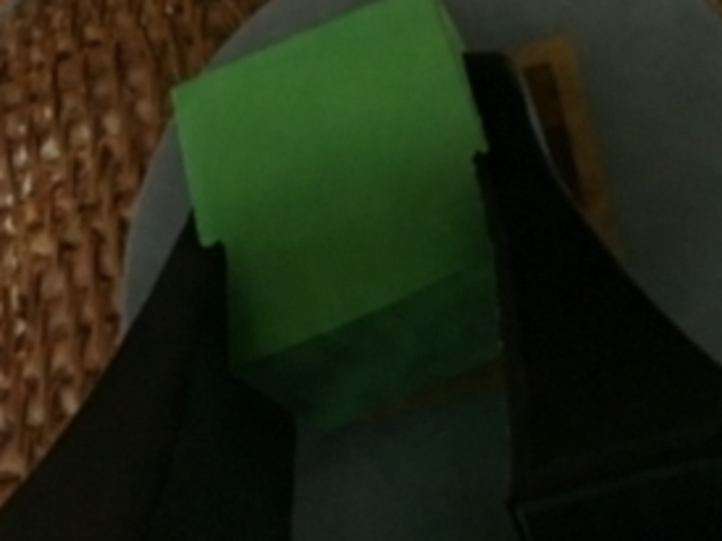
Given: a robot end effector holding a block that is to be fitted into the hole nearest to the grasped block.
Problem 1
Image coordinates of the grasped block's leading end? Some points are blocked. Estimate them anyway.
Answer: (413, 250)
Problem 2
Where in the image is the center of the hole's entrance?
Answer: (450, 219)
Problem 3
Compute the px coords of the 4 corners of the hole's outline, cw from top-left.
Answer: (308, 129), (551, 60), (613, 322), (336, 398)
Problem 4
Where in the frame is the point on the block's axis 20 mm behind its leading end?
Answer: (370, 200)
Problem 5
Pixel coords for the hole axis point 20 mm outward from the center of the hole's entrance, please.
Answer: (410, 162)
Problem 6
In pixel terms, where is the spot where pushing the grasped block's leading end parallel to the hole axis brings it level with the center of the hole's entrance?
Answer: (415, 252)
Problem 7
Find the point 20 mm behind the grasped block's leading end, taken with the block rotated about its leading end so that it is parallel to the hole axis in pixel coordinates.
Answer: (368, 195)
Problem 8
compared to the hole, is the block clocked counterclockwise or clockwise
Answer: counterclockwise
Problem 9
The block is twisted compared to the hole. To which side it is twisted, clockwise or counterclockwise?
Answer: Counterclockwise
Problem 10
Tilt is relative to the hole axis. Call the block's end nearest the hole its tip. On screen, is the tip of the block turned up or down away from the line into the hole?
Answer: up
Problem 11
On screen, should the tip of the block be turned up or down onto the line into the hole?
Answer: down
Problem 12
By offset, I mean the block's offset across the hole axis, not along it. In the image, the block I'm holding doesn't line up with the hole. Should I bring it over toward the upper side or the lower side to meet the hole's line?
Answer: upper
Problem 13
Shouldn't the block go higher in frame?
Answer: Yes
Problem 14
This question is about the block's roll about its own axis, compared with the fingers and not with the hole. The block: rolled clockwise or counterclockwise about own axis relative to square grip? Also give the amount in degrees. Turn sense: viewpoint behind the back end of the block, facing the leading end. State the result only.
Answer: 8° counterclockwise
